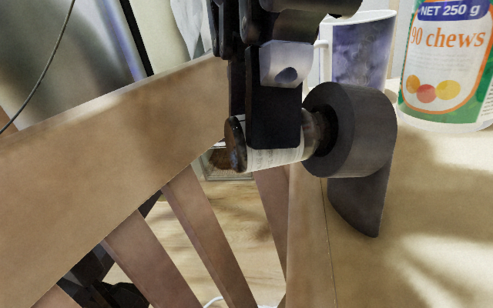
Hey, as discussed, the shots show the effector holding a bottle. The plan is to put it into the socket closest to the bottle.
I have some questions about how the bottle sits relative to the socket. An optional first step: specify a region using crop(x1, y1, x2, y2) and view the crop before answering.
crop(220, 60, 400, 240)
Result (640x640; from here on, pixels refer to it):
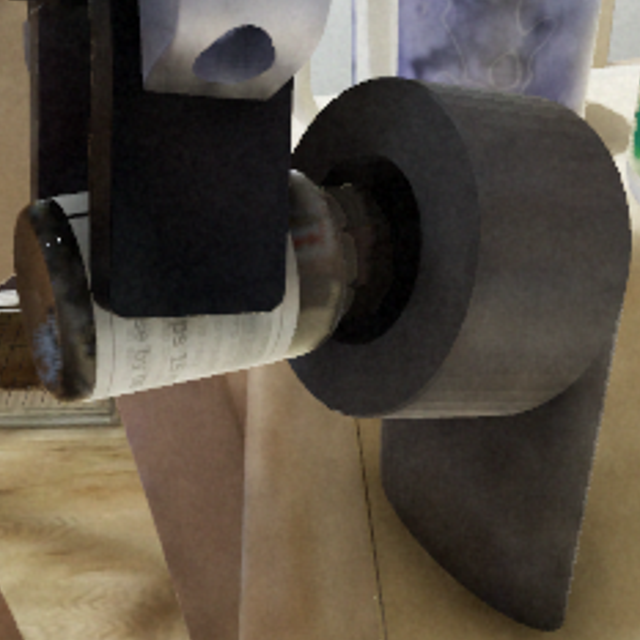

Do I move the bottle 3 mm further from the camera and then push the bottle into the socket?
No. Swing the bottle's rear end 12° toward the top of the picture and 4° nearer to the camera, pivoting on its leading end. Then make that move, and guide it straight in.

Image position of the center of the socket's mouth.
[354, 249]

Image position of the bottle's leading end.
[354, 249]

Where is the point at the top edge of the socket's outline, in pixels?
[363, 152]

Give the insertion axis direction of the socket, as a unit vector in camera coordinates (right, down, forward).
[0.94, 0.01, 0.35]

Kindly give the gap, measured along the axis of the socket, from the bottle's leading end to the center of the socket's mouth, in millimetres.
2

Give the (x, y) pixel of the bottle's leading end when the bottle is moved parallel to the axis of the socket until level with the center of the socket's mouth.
[368, 250]

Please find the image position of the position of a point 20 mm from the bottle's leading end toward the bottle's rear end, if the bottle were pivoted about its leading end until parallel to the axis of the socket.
[227, 242]

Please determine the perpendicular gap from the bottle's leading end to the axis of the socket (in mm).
3
